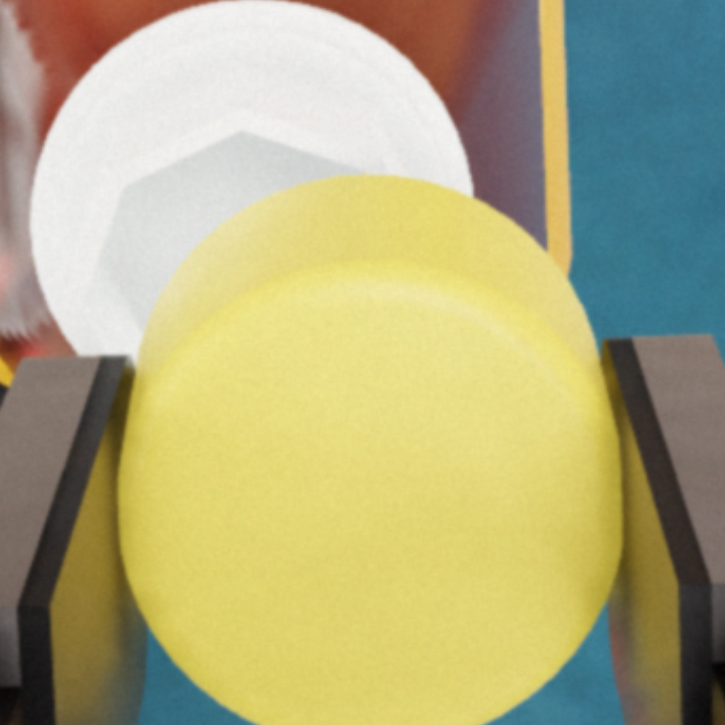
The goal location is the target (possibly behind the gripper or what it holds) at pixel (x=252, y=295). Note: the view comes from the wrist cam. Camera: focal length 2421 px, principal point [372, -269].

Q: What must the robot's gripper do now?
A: Shift the held cap 7.4 mm left and 6.4 mm closer to the camera. Then push it straight on.
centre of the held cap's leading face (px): [367, 400]
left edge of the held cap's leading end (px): [132, 410]
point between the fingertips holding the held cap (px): [375, 537]
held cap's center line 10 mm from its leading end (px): [370, 465]
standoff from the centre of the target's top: 3.4 mm
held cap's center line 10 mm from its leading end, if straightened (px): [374, 460]
